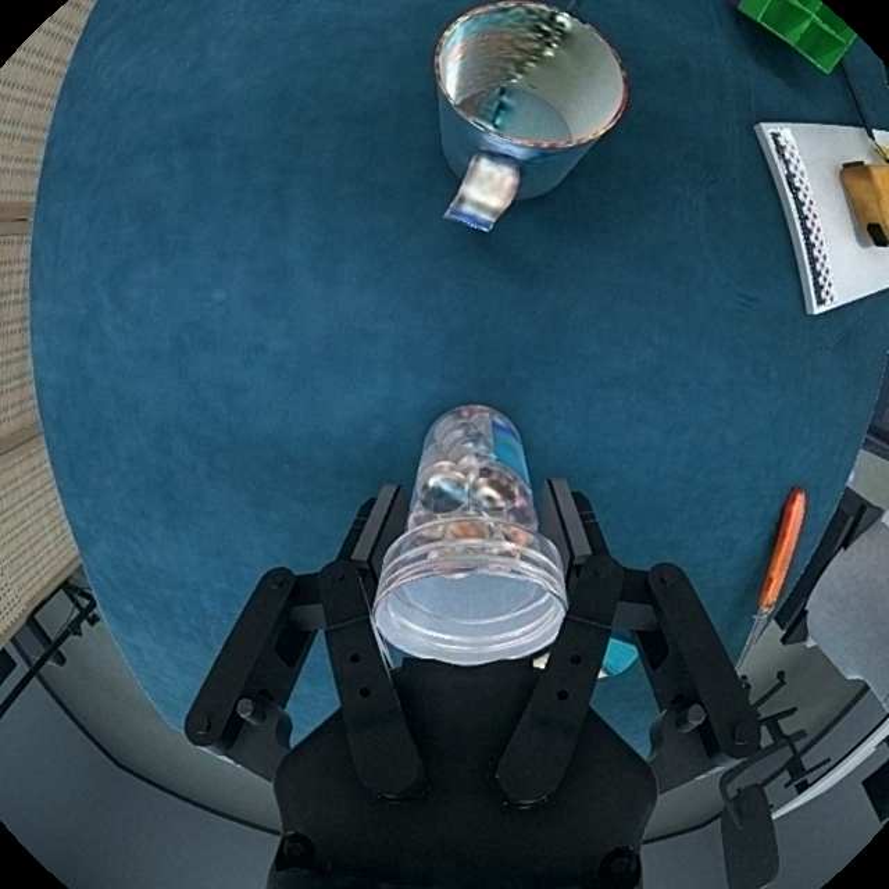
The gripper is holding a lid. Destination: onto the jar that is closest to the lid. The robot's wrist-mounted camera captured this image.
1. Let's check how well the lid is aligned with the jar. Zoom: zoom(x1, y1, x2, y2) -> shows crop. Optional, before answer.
zoom(350, 460, 620, 730)
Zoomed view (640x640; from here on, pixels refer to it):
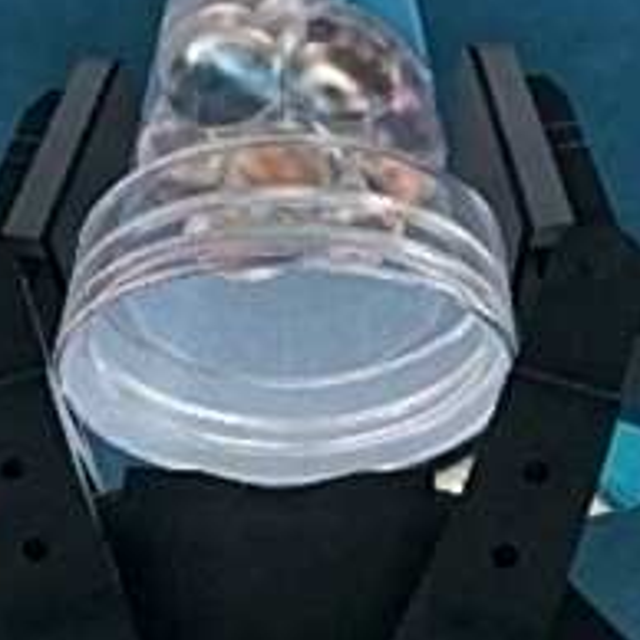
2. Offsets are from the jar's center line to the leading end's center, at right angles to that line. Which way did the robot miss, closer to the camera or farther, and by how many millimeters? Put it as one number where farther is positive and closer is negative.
-5 mm
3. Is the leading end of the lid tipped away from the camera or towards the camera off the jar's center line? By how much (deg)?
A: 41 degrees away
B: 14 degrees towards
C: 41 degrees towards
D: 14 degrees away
B
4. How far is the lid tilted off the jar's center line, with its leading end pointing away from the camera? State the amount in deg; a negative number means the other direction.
-14
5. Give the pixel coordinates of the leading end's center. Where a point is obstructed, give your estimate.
(291, 277)
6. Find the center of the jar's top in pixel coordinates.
(286, 270)
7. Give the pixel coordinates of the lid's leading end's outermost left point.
(81, 273)
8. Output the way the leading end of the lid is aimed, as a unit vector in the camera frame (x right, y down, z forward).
[0.05, -0.58, 0.81]
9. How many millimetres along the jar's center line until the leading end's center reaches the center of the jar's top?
7 mm
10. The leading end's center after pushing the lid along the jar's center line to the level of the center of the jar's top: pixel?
(290, 243)
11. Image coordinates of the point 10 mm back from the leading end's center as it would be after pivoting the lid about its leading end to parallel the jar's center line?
(292, 329)
